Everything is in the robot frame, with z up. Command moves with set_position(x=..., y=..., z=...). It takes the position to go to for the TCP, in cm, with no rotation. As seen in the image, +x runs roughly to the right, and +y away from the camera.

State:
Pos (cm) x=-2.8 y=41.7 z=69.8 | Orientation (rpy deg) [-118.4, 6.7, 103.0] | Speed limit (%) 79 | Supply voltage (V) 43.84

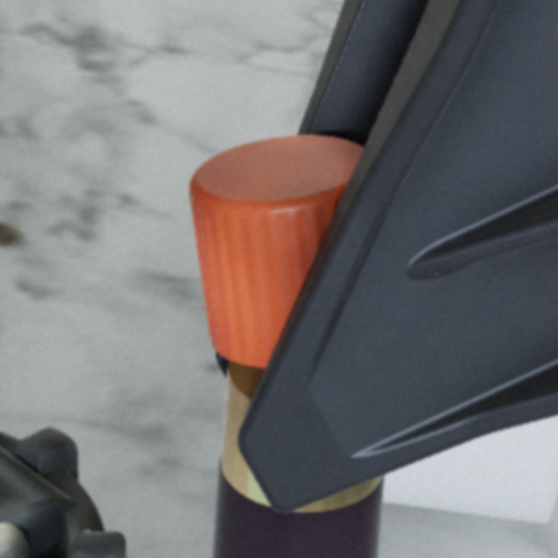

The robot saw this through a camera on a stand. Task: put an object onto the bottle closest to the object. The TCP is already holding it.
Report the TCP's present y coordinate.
41.7 cm
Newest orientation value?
[-118.4, 6.7, 103.0]
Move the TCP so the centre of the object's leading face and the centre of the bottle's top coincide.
set_position(x=-2.7, y=41.5, z=69.3)
